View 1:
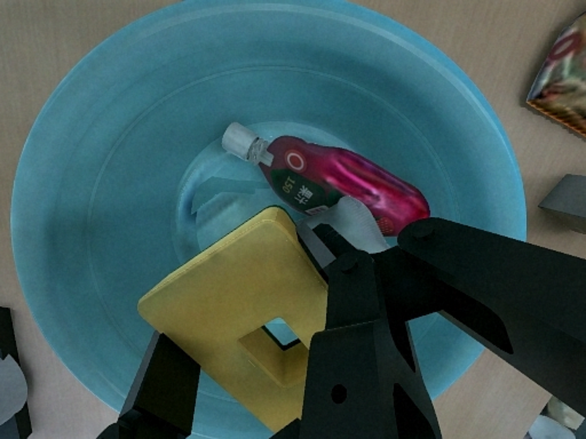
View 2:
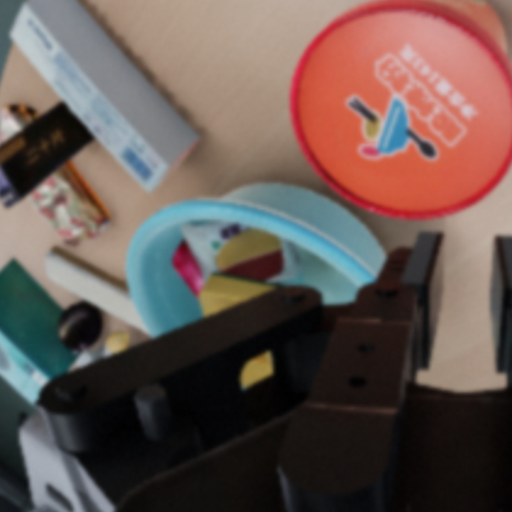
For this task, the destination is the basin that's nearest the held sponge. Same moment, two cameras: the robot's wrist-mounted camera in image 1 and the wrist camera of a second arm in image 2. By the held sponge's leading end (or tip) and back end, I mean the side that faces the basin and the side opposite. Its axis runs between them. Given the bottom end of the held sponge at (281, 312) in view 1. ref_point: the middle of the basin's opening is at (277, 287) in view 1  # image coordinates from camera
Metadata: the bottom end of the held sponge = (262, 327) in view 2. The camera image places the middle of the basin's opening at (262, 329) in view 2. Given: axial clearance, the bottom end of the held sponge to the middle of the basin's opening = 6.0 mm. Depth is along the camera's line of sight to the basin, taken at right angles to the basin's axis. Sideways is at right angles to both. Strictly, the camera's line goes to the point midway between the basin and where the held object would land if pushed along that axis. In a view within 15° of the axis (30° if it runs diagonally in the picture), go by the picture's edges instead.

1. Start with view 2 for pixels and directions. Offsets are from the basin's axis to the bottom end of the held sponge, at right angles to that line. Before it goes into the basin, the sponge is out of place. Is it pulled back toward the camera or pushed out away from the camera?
Pulled back

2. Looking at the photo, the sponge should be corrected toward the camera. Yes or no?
No

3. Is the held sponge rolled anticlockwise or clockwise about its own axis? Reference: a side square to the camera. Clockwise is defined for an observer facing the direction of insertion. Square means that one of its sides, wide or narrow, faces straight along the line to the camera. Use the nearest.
Anticlockwise

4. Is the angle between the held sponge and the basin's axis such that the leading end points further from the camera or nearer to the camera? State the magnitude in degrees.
1° further

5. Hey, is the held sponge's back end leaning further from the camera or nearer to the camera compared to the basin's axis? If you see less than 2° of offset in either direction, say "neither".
neither

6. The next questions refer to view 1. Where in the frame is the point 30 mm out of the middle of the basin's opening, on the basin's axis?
(275, 331)

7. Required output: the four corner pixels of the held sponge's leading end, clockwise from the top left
(163, 275), (278, 198), (382, 343), (283, 395)

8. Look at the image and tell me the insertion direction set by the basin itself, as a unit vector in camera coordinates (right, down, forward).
[-0.03, -0.31, 0.95]

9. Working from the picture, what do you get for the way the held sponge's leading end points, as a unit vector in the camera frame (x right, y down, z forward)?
[-0.03, -0.32, 0.95]

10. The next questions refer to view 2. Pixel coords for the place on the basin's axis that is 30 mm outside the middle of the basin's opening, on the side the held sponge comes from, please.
(247, 357)

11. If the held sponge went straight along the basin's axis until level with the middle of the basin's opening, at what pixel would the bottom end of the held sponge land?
(265, 321)

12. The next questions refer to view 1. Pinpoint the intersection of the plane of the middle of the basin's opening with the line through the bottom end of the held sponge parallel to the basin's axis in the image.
(281, 304)
